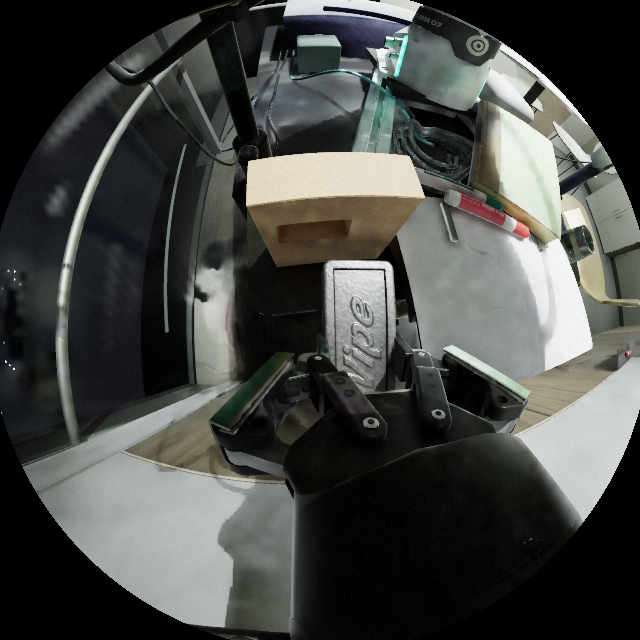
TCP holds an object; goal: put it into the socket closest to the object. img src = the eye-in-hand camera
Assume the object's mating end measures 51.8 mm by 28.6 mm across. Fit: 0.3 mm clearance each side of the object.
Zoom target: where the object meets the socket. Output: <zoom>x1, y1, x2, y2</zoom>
<zoom>220, 200, 450, 430</zoom>
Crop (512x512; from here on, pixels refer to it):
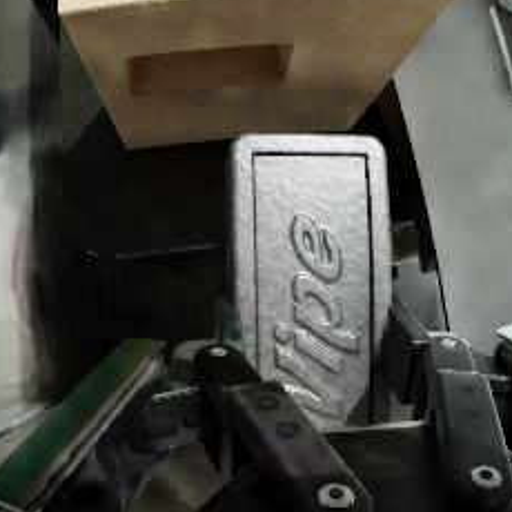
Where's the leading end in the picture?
[301, 141]
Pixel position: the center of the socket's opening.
[207, 70]
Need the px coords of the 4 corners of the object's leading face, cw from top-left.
[236, 129], [377, 131], [355, 153], [233, 152]
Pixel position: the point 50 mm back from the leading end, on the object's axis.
[306, 289]
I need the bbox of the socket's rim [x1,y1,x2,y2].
[118, 43, 296, 97]
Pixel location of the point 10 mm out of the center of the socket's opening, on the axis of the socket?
[211, 98]
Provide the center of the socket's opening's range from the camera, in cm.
16.5 cm
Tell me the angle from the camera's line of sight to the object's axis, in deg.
73.8°
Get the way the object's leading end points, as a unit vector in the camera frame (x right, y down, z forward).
[-0.02, -1.00, 0.04]
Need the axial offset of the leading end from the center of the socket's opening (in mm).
21.3 mm
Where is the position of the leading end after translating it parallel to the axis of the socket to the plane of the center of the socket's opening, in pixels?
[292, 85]
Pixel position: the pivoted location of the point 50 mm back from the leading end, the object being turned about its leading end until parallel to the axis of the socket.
[320, 288]
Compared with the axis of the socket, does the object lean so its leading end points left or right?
right
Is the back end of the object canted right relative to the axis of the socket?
no
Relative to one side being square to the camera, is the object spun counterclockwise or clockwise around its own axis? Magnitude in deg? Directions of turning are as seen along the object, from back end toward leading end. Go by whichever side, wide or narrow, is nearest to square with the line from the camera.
clockwise, 10.2°
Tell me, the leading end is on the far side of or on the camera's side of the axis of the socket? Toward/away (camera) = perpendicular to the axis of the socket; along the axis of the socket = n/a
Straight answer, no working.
far side
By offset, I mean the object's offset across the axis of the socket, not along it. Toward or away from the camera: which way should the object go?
Toward the camera
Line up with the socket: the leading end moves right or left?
left
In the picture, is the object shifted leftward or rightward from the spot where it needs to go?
It's shifted rightward.
